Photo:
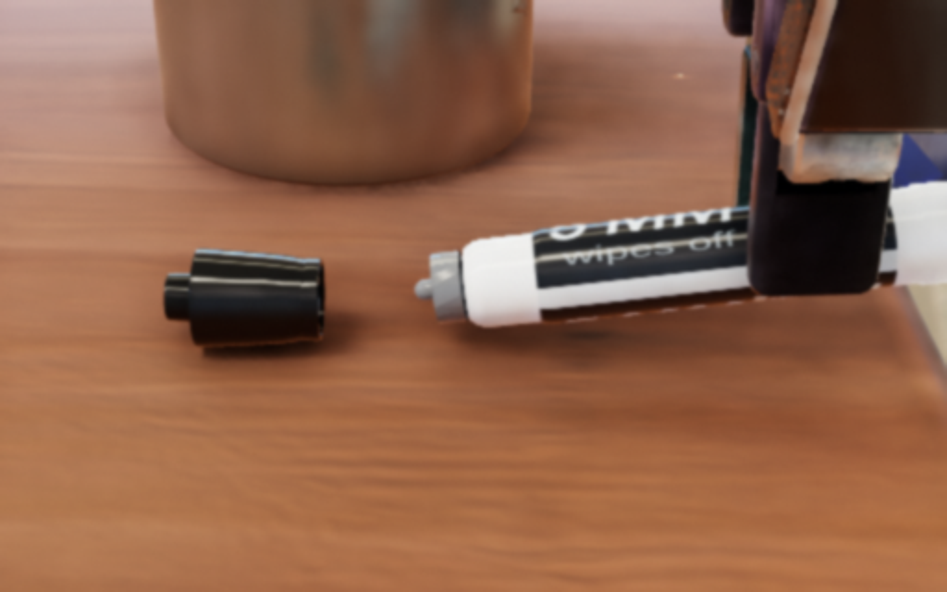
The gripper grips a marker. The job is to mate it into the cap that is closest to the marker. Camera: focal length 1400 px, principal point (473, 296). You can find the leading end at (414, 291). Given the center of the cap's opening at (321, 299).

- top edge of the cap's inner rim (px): (322, 262)
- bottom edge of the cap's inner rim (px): (321, 337)
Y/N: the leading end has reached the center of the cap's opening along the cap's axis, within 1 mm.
no
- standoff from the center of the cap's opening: 17 mm
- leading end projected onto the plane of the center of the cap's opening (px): (321, 289)
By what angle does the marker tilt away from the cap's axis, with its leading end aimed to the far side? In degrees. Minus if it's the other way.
6
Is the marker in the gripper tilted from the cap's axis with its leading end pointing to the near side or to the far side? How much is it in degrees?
6 degrees to the far side
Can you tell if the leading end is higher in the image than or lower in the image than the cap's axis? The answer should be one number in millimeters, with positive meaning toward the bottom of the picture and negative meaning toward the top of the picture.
-2
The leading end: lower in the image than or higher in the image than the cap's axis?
higher
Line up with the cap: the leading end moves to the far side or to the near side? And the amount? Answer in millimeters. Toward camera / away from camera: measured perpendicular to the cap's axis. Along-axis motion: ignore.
Unclear from this view: probably between 12 mm to the near side and 6 mm to the far side. I'd look again from closer, or from another side.
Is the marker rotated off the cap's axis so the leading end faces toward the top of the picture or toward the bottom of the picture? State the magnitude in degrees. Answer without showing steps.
7 degrees down
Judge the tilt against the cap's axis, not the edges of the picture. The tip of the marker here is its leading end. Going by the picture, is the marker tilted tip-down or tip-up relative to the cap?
tip-down
